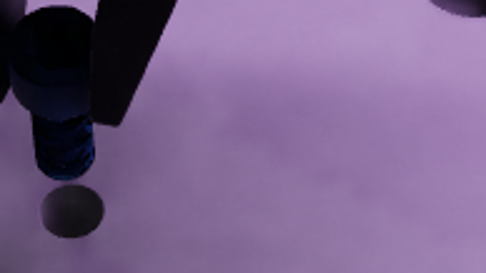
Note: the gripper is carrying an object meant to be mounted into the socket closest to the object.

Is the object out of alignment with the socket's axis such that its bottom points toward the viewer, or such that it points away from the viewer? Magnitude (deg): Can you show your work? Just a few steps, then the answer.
Bottom at [65, 157]
20 mm back along its center line: [59, 81]
If it were straight, that would be at [56, 69]
The difference has a component of 11.7 px toward the viewer
At about 6.11 px/mm, that's 11.7 / 6.11 = 1.9 mm
Its upper end leans asin(1.9 / 20) = 5° that way, so its bottom points away from the viewer
=> away, 5°
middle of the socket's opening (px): [71, 210]
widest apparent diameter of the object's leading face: 60 px
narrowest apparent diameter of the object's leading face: 52 px
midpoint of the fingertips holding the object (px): [62, 96]
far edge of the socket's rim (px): [68, 184]
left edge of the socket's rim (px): [39, 214]
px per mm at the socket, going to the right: 7.1
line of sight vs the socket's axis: 34°
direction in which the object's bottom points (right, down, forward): [0.00, 0.52, 0.86]
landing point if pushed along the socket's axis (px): [70, 210]
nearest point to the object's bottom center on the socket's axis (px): [66, 157]
